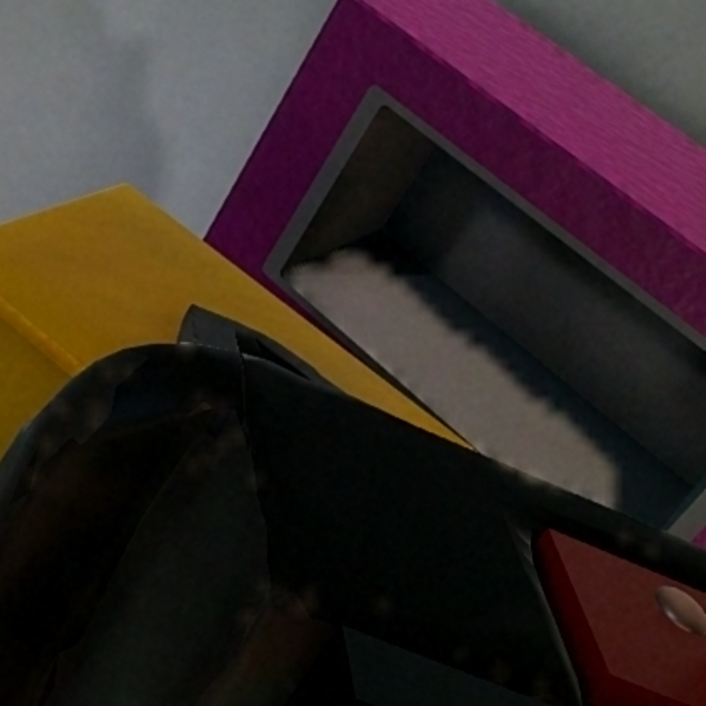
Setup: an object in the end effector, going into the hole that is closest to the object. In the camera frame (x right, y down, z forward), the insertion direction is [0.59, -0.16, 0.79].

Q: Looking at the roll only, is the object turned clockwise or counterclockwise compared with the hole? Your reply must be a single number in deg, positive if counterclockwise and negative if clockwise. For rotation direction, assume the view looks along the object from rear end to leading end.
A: 1
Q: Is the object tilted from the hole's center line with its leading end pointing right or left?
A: left
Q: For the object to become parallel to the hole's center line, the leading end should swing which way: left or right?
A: right
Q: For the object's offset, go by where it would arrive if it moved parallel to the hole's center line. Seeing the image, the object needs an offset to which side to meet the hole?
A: The right
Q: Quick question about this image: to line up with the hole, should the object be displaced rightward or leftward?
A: It should be displaced rightward.
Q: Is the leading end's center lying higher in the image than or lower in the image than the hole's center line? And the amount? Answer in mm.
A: lower, 3.8 mm
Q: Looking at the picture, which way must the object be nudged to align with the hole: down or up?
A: Up
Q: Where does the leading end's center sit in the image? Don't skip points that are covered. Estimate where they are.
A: x=262, y=431
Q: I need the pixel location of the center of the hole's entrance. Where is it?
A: x=499, y=333
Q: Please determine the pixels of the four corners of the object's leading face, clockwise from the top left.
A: x=125, y=179, x=554, y=509, x=405, y=694, x=21, y=367
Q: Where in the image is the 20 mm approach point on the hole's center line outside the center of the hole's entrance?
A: x=437, y=375
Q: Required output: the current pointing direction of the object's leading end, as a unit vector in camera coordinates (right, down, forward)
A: [0.46, -0.15, 0.88]
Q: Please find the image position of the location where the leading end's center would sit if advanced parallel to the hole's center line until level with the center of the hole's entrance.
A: x=411, y=341
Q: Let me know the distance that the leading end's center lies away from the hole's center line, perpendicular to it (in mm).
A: 13.8 mm
